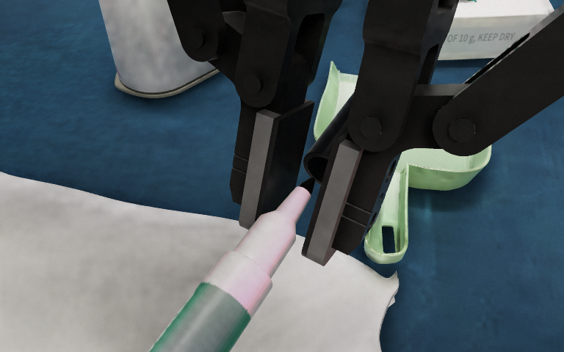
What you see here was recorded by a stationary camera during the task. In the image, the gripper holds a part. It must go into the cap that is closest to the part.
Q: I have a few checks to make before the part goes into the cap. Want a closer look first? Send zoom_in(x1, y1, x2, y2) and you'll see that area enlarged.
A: zoom_in(200, 90, 360, 250)
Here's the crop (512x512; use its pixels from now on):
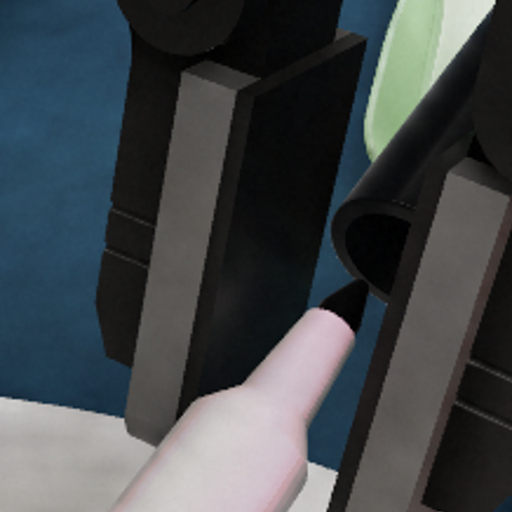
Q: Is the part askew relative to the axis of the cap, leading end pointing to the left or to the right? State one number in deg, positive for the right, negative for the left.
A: +1
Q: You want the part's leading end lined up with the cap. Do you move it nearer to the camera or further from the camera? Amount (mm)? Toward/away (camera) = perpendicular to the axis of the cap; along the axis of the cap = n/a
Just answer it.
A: 5.9 mm further
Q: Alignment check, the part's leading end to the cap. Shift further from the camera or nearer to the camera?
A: Further
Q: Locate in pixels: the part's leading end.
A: (361, 284)
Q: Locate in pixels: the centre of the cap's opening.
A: (401, 261)
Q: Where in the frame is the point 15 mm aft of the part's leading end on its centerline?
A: (277, 402)
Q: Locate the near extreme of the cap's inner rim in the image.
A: (423, 229)
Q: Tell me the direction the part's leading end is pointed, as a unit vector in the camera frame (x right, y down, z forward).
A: [0.51, -0.67, 0.54]
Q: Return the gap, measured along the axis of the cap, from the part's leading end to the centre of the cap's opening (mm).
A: 8.8
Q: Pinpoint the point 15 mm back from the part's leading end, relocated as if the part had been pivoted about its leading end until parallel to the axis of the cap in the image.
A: (279, 406)
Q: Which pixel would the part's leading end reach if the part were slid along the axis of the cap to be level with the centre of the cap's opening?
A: (405, 220)
